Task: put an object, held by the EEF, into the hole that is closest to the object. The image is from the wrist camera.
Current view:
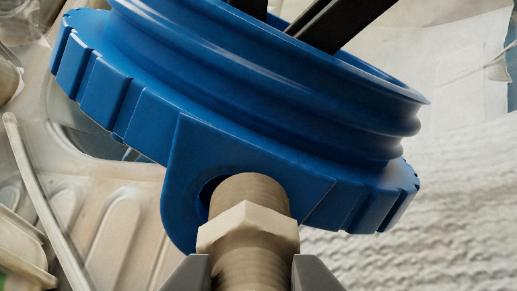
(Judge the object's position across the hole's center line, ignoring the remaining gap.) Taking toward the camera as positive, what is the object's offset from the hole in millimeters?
7.7 mm
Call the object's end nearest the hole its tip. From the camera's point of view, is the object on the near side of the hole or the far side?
The near side.
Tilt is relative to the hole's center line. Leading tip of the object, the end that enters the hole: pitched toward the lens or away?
Toward the lens
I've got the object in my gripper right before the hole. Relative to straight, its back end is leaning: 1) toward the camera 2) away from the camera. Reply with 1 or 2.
2
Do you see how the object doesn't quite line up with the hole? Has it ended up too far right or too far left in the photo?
It's ended up too far right.
